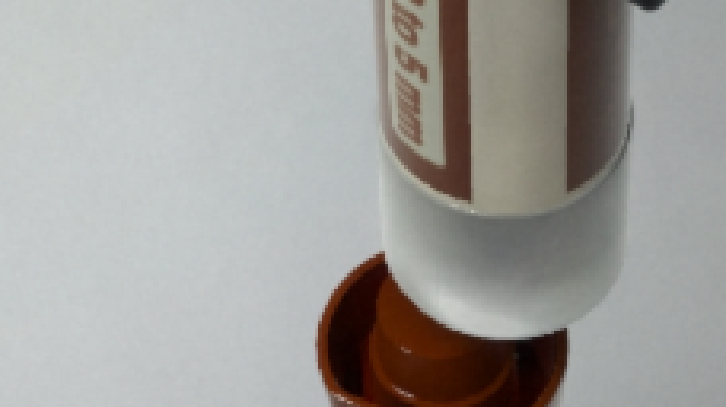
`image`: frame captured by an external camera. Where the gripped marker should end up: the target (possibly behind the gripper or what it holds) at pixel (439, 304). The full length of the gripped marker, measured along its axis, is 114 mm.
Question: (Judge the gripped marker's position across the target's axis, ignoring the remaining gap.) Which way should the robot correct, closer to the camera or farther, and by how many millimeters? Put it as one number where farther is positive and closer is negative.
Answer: -3.8 mm

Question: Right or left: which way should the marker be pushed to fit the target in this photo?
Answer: It should be pushed to the left.

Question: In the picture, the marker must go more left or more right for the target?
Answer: More left
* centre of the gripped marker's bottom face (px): x=505, y=236
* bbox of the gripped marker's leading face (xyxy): [382, 136, 628, 341]
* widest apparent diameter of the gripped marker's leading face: 247 px
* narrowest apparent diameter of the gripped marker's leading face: 205 px
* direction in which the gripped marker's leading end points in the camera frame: [0.13, 0.62, 0.77]
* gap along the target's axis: 3.0 mm
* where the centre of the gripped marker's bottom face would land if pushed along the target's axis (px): x=505, y=259
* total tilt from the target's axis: 1°
